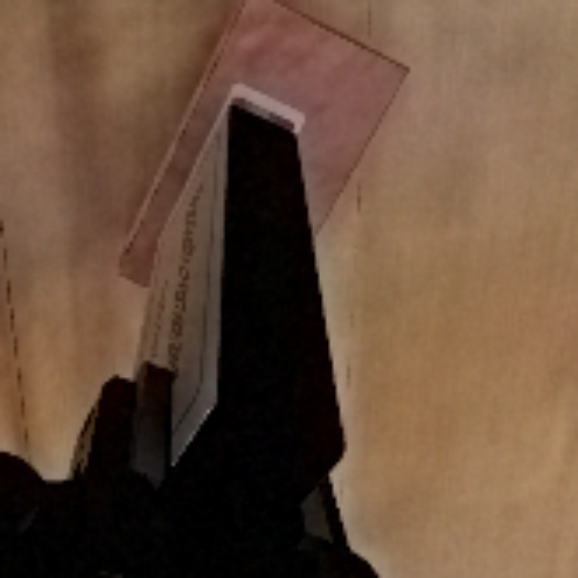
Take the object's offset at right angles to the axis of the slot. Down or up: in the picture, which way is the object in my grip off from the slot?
up
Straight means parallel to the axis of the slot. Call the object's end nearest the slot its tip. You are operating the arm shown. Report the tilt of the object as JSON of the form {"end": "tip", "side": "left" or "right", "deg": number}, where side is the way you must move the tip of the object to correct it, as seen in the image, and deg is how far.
{"end": "tip", "side": "left", "deg": 4}
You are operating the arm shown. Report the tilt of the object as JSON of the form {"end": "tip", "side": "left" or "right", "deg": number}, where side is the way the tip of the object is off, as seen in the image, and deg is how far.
{"end": "tip", "side": "right", "deg": 4}
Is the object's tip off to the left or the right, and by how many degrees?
The right, 4°
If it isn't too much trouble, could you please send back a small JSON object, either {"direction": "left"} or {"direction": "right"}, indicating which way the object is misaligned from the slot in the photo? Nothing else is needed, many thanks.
{"direction": "left"}
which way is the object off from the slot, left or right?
left
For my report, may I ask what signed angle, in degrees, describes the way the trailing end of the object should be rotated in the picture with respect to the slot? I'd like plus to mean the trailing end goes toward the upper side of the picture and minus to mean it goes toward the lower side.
+13°
